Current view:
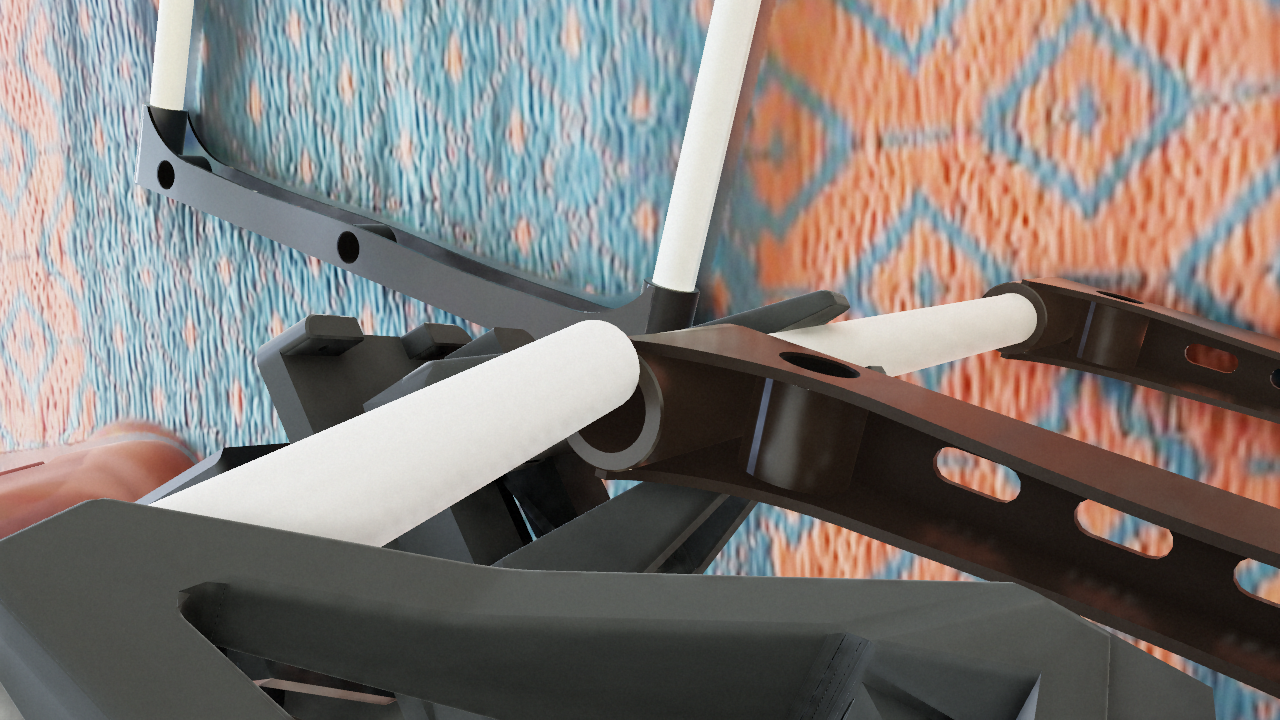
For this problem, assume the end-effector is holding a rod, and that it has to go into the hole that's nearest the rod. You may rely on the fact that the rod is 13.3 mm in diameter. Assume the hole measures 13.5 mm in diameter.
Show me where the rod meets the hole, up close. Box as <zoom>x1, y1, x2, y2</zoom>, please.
<zoom>380, 130, 750, 500</zoom>
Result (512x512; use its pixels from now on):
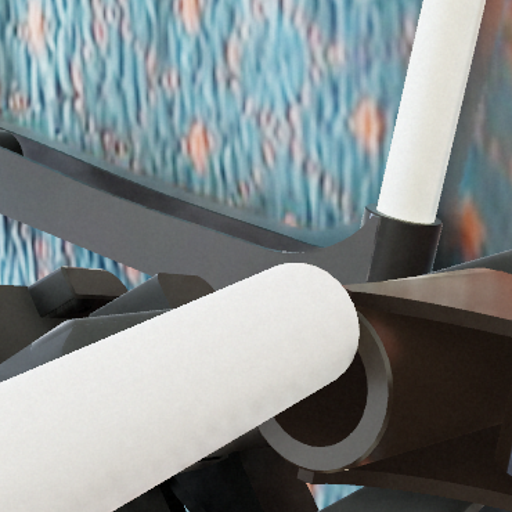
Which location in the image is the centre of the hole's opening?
(314, 383)
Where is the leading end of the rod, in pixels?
(300, 325)
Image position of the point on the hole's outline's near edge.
(366, 374)
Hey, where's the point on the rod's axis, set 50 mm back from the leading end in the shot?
(26, 463)
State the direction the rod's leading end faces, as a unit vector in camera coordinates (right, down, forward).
[0.40, -0.21, 0.89]
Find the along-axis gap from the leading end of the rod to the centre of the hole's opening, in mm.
3.3 mm
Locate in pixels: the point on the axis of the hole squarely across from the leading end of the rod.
(296, 387)
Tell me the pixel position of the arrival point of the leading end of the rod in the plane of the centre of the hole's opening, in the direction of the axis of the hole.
(319, 322)
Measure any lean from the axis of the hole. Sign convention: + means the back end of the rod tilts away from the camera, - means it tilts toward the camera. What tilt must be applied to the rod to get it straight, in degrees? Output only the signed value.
+9
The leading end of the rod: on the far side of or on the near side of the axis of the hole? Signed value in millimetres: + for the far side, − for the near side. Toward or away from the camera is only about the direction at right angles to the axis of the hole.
-2.0
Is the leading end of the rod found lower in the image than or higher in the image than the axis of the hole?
Higher
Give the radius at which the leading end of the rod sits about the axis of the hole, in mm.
6.6 mm
